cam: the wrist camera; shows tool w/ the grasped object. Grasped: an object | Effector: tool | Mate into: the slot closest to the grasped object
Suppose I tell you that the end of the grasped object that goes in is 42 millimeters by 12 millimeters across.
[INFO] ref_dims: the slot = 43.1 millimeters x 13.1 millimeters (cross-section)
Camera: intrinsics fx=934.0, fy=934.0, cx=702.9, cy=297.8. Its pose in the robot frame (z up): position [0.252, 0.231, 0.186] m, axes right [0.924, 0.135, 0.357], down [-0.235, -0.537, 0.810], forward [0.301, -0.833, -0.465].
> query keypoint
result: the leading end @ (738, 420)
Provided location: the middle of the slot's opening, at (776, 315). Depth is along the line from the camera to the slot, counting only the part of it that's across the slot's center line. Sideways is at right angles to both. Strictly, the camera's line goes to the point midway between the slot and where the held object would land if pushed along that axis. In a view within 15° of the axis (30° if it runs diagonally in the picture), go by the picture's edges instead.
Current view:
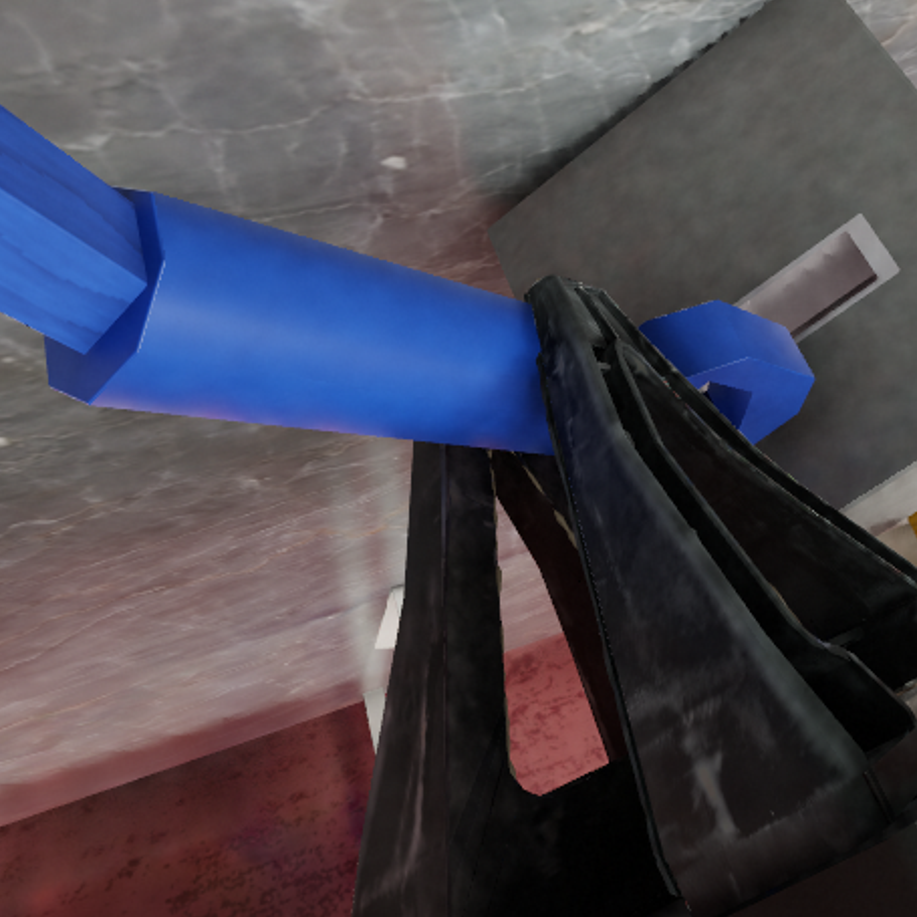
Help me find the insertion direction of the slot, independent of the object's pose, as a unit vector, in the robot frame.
[0.61, -0.79, 0.00]
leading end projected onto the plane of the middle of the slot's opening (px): (750, 425)
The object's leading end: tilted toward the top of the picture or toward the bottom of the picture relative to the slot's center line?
up
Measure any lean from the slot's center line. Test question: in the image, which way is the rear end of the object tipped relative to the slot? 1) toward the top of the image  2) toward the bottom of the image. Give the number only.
2
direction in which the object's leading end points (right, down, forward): [0.53, 0.21, 0.82]
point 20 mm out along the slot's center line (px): (734, 286)
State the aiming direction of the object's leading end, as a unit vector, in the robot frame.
[0.69, -0.72, -0.02]
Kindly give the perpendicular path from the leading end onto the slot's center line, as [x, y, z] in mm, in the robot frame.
[11.7, 8.9, -18.0]
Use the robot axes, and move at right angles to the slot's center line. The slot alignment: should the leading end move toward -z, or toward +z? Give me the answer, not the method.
-z
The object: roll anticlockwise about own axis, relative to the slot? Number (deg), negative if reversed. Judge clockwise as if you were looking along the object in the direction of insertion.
-0.8
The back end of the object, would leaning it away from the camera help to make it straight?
No
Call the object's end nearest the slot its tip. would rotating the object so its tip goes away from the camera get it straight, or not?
yes
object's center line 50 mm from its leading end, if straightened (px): (598, 363)
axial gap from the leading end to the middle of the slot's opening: 5.5 mm
